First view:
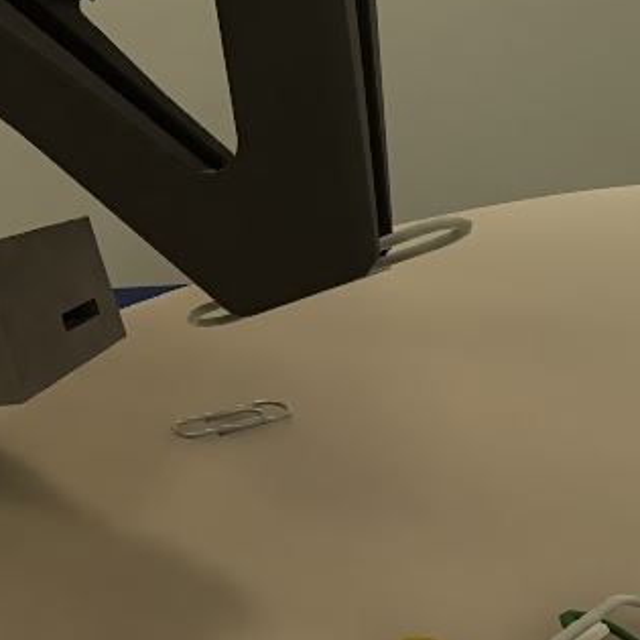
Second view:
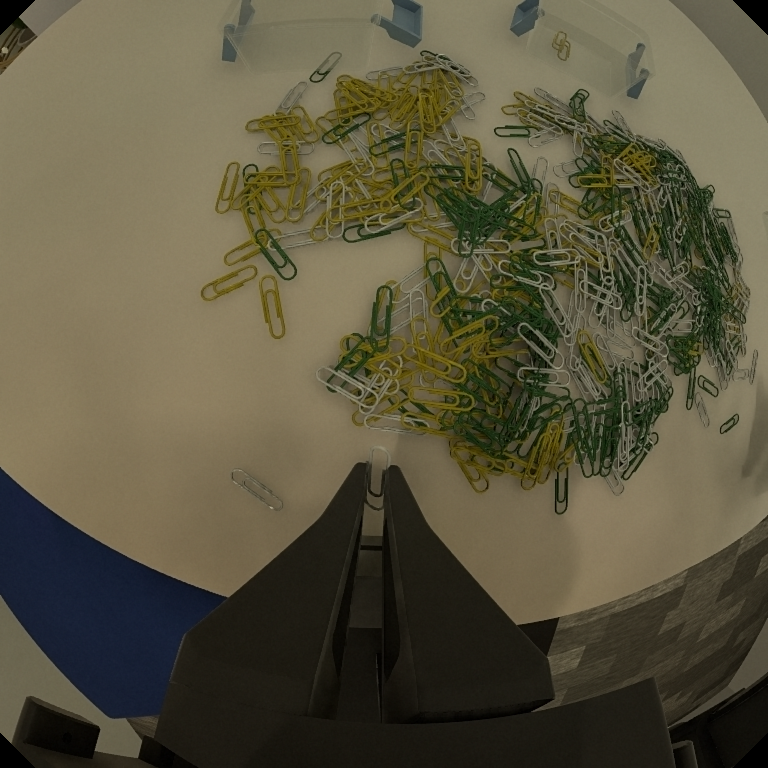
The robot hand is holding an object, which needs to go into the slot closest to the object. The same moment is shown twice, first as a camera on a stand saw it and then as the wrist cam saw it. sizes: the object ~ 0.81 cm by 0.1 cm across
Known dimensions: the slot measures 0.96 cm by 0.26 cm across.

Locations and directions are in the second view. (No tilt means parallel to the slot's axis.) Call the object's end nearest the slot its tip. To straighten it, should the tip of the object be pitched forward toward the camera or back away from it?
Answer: The tip should be pitched forward toward the camera.
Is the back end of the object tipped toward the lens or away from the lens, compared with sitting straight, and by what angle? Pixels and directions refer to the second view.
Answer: Toward the lens, 10°
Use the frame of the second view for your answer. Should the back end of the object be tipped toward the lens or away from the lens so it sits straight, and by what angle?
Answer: Away from the lens, 10°
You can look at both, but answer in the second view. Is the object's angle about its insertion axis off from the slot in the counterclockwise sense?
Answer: No.
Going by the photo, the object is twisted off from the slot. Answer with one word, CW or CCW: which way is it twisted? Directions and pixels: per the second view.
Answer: CW
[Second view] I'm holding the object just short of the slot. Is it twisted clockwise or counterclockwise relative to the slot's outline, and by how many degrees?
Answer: Clockwise, 25 degrees.
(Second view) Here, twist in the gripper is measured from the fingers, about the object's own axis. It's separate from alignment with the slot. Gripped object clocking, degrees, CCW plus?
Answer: -22°
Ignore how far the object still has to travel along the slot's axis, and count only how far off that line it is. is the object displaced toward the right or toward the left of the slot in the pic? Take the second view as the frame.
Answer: toward the right
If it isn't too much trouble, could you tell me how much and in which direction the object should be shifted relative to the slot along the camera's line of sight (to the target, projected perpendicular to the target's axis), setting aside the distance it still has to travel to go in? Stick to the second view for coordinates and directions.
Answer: 3.7 mm toward the camera
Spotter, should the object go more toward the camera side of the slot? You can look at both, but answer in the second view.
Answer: Yes
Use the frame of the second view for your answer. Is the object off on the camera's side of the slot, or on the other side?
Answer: the other side
